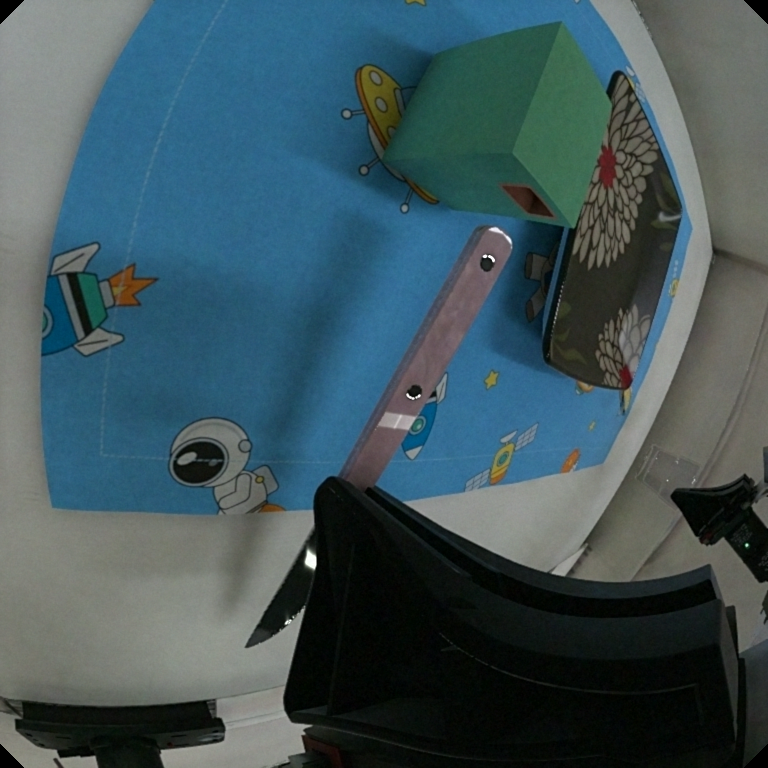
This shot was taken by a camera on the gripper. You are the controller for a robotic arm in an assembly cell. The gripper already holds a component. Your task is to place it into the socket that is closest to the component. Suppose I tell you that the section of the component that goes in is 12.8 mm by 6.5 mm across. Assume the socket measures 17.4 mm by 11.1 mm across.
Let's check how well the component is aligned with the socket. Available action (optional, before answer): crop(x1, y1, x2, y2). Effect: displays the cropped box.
crop(420, 140, 630, 350)
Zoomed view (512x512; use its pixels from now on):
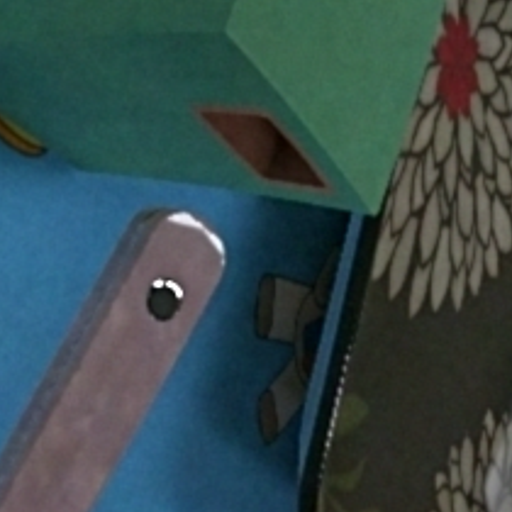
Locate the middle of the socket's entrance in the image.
(265, 149)
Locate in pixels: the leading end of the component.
(192, 217)
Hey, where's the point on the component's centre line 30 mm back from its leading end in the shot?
(82, 419)
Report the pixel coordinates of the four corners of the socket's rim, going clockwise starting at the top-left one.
(195, 110), (268, 116), (329, 189), (261, 178)
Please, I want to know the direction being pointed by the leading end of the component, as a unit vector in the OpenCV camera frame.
[0.47, -0.85, -0.25]
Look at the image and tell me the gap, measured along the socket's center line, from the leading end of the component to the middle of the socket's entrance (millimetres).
12.3 mm
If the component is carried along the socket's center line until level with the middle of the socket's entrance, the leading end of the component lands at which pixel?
(225, 137)
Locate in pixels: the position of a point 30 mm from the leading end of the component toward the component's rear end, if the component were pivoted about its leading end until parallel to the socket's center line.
(103, 430)
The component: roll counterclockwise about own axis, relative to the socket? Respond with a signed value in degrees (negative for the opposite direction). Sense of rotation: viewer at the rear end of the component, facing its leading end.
13
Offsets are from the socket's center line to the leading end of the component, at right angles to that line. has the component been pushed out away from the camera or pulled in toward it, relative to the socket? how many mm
pushed out away from the camera, 1.5 mm
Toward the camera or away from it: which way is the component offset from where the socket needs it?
Away
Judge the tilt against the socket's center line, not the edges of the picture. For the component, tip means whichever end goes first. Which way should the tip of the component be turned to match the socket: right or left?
Left
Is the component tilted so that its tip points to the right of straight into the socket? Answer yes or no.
yes
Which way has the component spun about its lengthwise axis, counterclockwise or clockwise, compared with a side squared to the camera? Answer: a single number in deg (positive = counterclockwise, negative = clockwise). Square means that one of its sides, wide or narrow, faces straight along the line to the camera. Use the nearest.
-34
